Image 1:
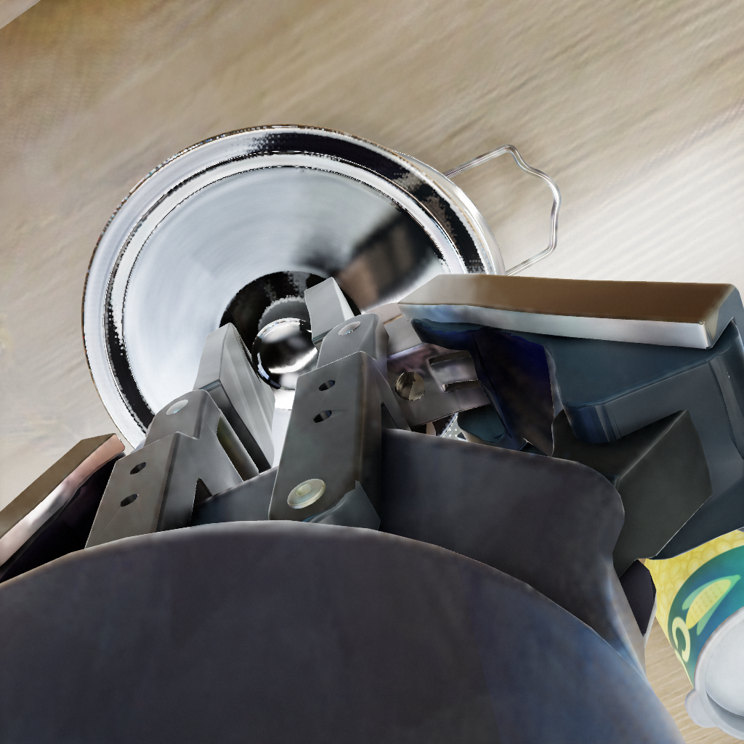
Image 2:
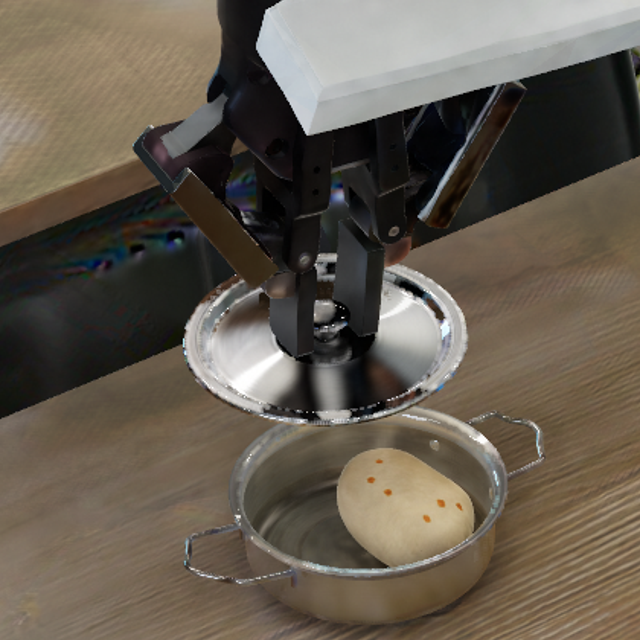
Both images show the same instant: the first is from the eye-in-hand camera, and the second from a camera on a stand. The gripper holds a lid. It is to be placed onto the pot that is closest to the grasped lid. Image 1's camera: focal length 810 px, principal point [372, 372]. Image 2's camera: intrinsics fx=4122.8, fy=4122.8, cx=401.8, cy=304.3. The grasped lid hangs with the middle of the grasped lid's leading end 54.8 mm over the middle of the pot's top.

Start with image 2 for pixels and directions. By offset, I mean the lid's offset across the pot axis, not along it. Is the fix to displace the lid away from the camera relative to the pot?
No
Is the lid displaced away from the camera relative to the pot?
Yes
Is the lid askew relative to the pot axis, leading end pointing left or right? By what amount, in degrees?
0.5° left
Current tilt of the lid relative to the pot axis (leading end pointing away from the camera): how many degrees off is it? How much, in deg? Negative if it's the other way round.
0.8
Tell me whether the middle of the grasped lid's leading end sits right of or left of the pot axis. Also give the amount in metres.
0.0126 m left
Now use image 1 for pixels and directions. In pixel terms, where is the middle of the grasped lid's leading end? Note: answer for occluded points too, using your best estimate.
[294, 337]
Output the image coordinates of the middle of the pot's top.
[348, 309]
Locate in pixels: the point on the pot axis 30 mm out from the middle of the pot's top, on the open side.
[347, 341]
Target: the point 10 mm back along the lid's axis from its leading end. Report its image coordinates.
[291, 352]
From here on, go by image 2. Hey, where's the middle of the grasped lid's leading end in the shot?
[325, 344]
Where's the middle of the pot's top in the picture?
[367, 484]
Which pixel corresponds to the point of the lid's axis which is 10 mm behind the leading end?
[324, 320]
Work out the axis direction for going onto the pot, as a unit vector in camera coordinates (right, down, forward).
[0.03, 0.82, 0.58]
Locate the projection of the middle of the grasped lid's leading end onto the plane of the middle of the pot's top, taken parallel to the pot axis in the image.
[331, 469]
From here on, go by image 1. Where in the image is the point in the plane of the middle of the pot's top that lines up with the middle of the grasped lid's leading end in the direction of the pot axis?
[306, 277]
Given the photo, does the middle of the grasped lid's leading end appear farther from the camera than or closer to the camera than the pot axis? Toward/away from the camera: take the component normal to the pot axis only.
Closer
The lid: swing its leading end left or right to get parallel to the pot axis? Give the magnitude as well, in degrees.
0.6° right
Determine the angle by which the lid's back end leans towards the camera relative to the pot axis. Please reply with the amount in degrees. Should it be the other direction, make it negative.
-0.8
